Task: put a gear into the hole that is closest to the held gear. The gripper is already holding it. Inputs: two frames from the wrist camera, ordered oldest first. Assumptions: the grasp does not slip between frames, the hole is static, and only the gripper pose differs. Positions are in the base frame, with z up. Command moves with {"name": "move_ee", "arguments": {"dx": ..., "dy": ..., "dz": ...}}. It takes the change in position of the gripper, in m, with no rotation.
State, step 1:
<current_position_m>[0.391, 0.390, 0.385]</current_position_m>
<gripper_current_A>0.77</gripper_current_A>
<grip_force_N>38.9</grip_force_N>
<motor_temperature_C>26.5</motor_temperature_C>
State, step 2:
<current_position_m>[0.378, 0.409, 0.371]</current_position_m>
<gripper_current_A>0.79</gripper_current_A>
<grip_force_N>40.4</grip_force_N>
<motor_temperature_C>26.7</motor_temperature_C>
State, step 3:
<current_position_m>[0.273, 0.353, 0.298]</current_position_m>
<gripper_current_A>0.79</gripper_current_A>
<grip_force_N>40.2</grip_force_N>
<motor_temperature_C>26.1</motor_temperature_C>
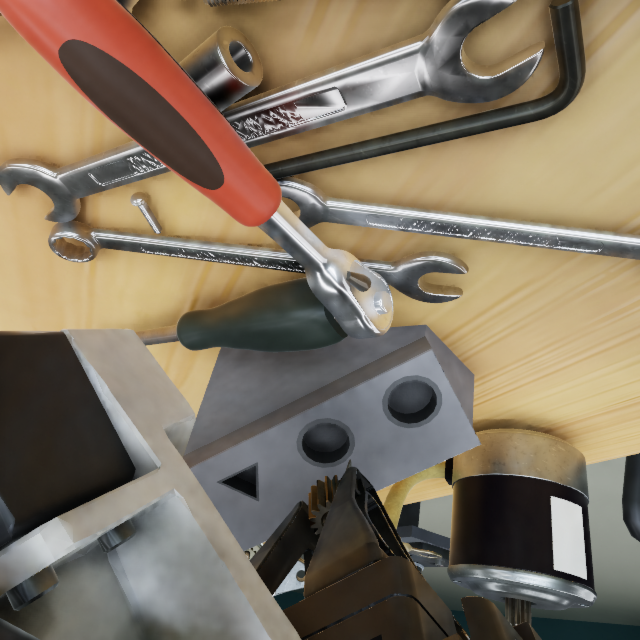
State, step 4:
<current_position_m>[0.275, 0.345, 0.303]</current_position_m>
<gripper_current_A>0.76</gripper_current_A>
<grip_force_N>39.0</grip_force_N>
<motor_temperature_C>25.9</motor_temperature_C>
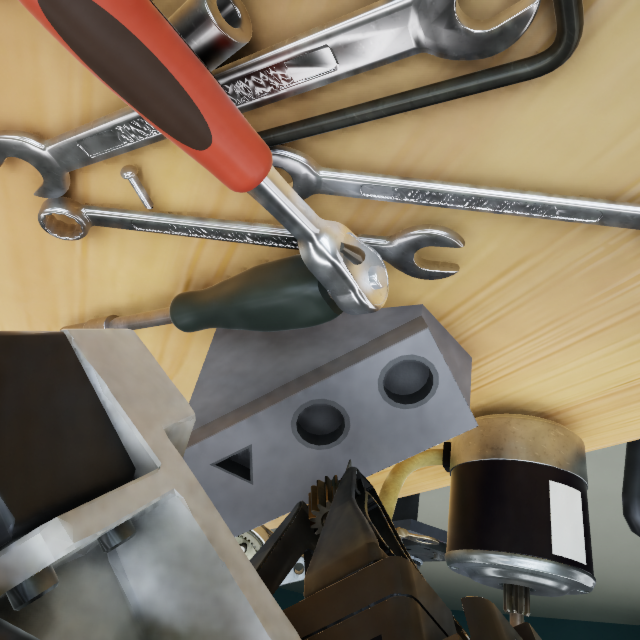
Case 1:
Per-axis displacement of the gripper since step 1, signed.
[-0.116, -0.045, -0.082]
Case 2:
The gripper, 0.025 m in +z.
{"name": "move_ee", "arguments": {"dx": 0.000, "dy": 0.000, "dz": 0.025}}
